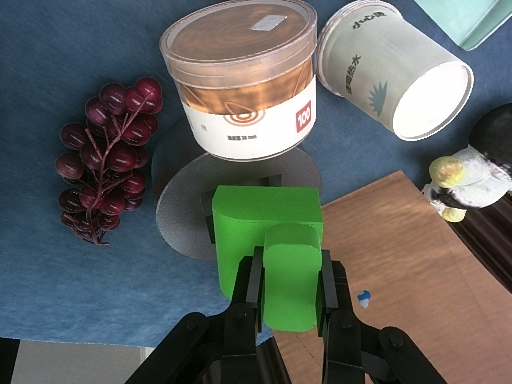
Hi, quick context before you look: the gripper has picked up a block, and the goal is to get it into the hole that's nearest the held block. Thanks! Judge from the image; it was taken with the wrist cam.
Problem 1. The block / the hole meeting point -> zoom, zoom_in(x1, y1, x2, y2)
zoom_in(80, 30, 340, 290)
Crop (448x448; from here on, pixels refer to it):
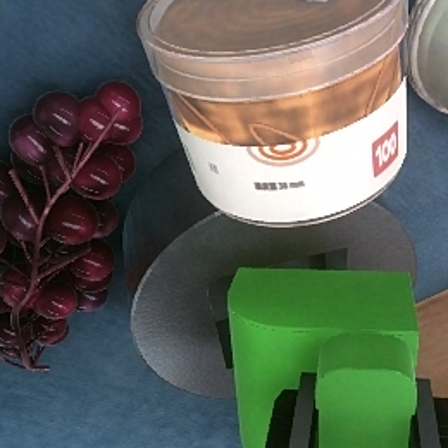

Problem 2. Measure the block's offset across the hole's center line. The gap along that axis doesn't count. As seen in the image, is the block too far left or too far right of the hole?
Too far right

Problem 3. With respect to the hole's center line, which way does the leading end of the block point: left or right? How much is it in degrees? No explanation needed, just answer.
17° right

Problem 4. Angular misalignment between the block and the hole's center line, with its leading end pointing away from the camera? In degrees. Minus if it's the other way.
23

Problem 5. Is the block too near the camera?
Yes

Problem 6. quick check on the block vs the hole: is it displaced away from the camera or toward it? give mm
toward the camera, 23.0 mm

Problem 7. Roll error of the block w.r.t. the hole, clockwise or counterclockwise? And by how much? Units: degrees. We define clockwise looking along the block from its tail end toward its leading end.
3° clockwise

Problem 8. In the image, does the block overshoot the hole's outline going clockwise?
Yes.

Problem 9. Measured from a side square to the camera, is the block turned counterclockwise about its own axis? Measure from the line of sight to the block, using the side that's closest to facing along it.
yes
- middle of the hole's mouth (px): [282, 312]
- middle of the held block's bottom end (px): [323, 341]
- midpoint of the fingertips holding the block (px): [363, 411]
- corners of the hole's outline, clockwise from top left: [204, 281], [347, 247], [346, 337], [226, 369]
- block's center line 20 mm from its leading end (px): [319, 373]
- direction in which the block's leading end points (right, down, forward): [0.10, -0.46, 0.88]
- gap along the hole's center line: 40.4 mm
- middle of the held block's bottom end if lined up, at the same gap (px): [308, 382]
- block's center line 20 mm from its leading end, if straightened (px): [340, 383]
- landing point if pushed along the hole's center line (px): [294, 271]
